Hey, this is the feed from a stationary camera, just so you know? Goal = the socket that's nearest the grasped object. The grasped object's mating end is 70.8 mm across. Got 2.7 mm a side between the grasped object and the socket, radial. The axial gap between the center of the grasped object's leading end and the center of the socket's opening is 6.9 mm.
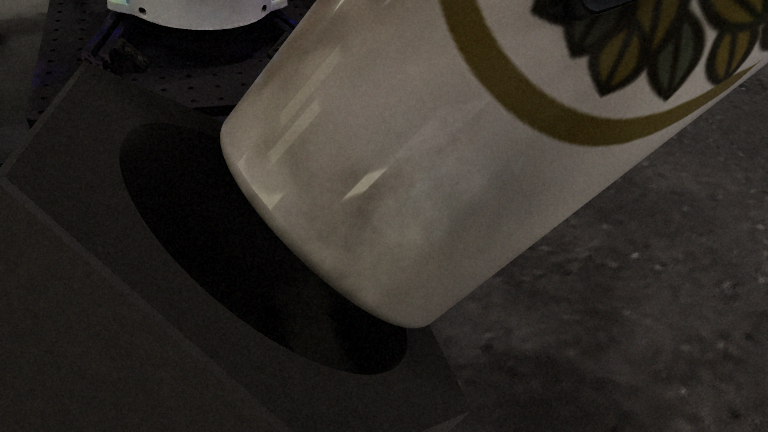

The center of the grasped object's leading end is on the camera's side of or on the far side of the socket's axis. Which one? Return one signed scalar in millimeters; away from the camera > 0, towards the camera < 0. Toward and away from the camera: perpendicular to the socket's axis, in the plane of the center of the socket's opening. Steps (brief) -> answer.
Leading end at (327, 225), socket at (282, 237)
Gap along the axis ≈ 6.9 mm
Pushed straight in, it lands at (308, 246)
Its miss has a component of 10.3 px away from the camera
Scale that way ≈ 1.56 px/mm
Offset = 10.3 / 1.56 = 6.6 mm
Final answer: 6.6
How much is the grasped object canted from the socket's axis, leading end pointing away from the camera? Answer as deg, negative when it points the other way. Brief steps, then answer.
Leading end at (327, 225)
50 mm back along its center line: (482, 70)
If it were straight, that would be at (475, 61)
The difference has a component of 1.0 px away from the camera
At about 0.48 px/mm, that's 1.0 / 0.48 = 2.1 mm
Its back end leans asin(2.1 / 50) = 2° that way, so its leading end points towards the camera
Final answer: -2
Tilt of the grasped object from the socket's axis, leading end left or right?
Left
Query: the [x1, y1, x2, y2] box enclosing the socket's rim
[119, 122, 406, 374]
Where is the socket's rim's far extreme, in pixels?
(316, 203)
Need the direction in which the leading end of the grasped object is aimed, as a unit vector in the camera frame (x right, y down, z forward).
[-0.70, 0.69, 0.18]
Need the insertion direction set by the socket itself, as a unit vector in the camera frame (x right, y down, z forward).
[-0.66, 0.72, 0.22]
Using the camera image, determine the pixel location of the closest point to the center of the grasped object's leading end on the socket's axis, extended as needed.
(301, 215)
